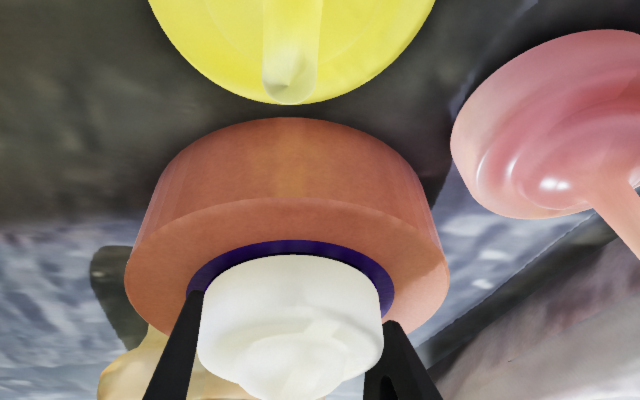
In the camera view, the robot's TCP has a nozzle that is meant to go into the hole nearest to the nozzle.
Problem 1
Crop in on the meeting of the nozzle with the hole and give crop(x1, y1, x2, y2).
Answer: crop(150, 50, 500, 400)
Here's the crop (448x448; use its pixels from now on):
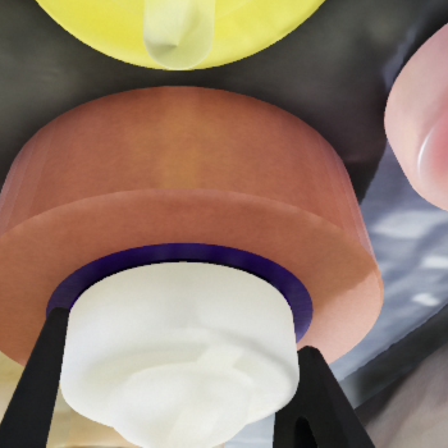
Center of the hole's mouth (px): (181, 327)
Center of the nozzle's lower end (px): (181, 325)
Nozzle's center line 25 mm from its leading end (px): (180, 436)
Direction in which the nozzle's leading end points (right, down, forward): [-0.04, -0.73, 0.68]
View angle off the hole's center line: 62 deg
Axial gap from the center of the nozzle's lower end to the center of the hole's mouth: 1.0 mm
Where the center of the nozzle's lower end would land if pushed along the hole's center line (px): (181, 322)

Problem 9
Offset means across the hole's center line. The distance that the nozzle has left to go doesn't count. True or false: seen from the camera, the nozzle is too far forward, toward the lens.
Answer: True

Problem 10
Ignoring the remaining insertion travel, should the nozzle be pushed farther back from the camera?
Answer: Yes.

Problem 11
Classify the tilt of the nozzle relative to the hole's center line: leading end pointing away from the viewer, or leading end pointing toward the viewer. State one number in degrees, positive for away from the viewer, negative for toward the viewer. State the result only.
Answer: 0

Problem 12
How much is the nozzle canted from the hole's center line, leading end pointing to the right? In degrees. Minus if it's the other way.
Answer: 0
